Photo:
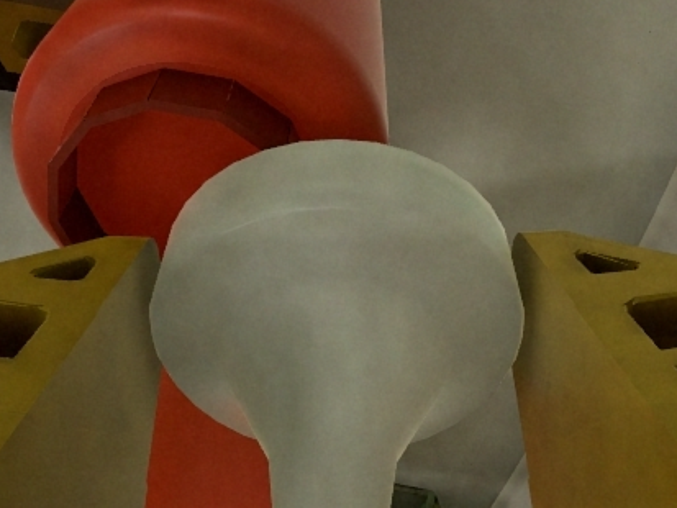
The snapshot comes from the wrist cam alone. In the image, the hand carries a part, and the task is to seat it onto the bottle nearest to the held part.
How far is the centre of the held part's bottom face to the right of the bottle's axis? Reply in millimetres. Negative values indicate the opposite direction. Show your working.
Leading end at (337, 275), bottle at (175, 220)
Gap along the axis ≈ 7.4 mm
Pushed straight on, it lands at (339, 238)
Its miss has a component of 164.4 px to the right
Scale that way ≈ 8.07 px/mm
Offset = 164.4 / 8.07 = 20.4 mm
=> 20.4
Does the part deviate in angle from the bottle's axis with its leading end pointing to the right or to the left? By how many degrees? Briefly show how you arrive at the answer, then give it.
Leading end at (337, 275)
30 mm back along its center line: (331, 479)
If it were straight, that would be at (331, 475)
The difference has a component of 2.0 px to the right
At about 11.05 px/mm, that's 2.0 / 11.05 = 0.2 mm
Its back end leans asin(0.2 / 30) = 0° that way
=> 0°
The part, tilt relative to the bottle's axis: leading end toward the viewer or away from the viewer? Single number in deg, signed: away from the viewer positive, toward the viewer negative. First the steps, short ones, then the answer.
If it were straight, the part would be seen about 40° from end-on
It's seen about 41° from end-on
Its back end leans 41 - 40 = 1° away from the viewer, so its leading end points toward the viewer
=> -1
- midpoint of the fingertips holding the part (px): (336, 276)
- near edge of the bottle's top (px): (189, 104)
